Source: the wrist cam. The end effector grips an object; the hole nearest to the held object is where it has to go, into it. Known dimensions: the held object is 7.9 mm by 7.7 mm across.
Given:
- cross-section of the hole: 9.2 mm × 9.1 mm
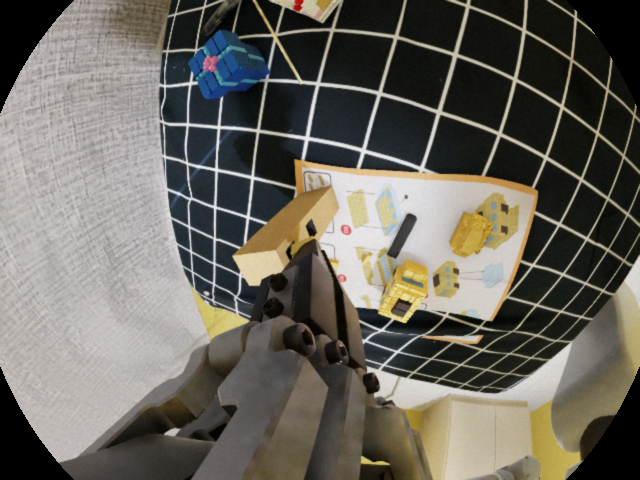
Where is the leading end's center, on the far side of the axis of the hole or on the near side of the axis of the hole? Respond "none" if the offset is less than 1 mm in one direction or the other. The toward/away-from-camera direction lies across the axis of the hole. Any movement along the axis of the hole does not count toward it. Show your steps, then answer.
Leading end at (295, 255), hole at (293, 254)
Gap along the axis ≈ 3.2 mm
Pushed straight in, it lands at (290, 255)
Its miss has a component of 3.4 px to the near side
Scale that way ≈ 1.12 px/mm
Offset = 3.4 / 1.12 = 3.0 mm
=> Near side

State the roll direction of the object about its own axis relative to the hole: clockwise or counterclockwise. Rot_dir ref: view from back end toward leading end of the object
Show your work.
Across its leading end, its midline runs from (291, 250) to (300, 260)
Matched to the hole, that would run from (291, 248) to (300, 261)
So it's rolled about 16° counterclockwise
=> Counterclockwise

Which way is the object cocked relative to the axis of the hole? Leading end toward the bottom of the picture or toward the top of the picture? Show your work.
Leading end at (295, 255)
10 mm back along its center line: (313, 247)
If it were straight, that would be at (314, 253)
The difference has a component of 5.2 px toward the top of the picture
At about 2.2 px/mm, that's 5.2 / 2.2 = 2.4 mm
Its back end leans asin(2.4 / 10) = 14° that way, so its leading end points toward the bottom of the picture
=> Down

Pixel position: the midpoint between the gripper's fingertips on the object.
(313, 244)

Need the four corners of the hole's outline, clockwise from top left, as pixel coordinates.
(293, 241), (300, 256), (293, 266), (285, 251)

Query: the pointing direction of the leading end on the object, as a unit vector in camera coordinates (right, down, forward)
[-0.85, 0.36, 0.37]
